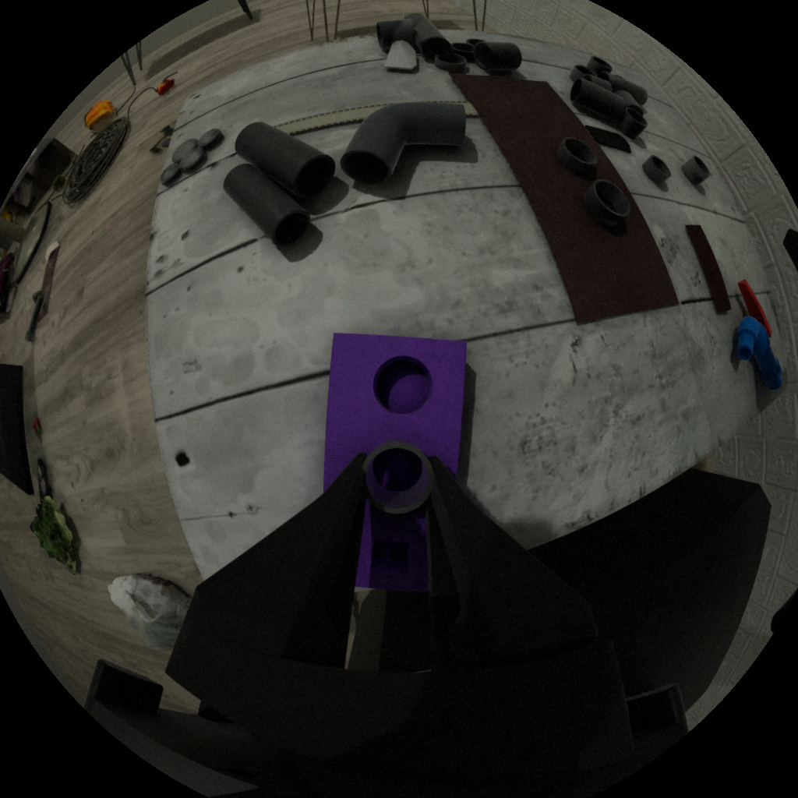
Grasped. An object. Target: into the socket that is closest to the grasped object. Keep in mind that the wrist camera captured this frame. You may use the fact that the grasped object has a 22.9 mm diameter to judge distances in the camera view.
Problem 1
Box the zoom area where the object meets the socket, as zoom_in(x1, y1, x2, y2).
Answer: zoom_in(320, 370, 480, 530)
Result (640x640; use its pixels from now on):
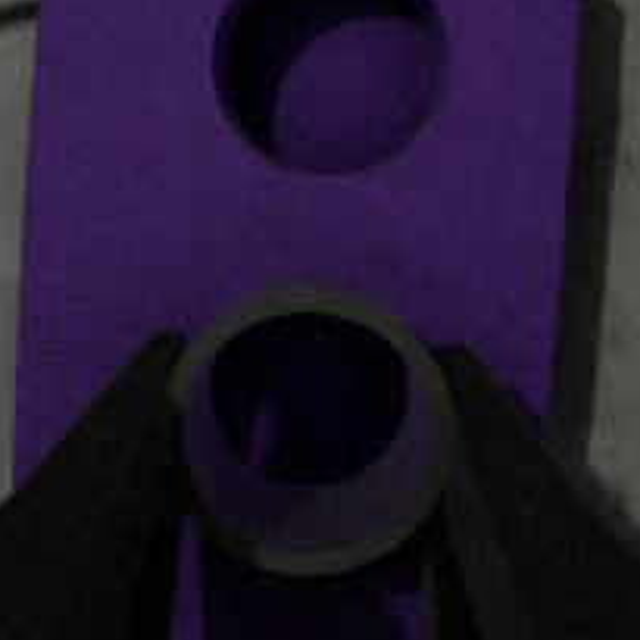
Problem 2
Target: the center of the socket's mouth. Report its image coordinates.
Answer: (304, 431)
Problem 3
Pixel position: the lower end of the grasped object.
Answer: (309, 389)
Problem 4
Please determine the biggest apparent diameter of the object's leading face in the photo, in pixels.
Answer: 236
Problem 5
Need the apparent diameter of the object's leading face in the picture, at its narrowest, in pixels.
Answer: 229
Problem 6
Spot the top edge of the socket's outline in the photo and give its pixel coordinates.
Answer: (303, 315)
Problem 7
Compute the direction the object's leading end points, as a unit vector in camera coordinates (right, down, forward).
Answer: [0.00, 0.08, 1.00]
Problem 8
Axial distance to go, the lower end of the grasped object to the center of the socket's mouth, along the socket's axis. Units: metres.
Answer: Hard to tell when looking along the axis: about 0.0000 to 0.0120 m. A look from the side would help.
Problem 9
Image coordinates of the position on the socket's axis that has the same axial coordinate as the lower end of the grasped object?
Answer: (303, 439)
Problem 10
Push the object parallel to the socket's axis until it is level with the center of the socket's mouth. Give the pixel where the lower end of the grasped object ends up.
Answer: (309, 382)
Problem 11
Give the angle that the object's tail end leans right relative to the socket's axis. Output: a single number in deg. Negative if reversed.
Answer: 1.0
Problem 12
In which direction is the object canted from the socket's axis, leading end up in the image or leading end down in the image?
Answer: down
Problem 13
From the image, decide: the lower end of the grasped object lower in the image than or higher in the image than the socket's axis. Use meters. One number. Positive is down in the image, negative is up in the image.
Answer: -0.0050
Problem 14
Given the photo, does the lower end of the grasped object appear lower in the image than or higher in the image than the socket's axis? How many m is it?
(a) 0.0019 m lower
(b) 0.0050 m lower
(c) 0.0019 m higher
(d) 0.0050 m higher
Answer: d
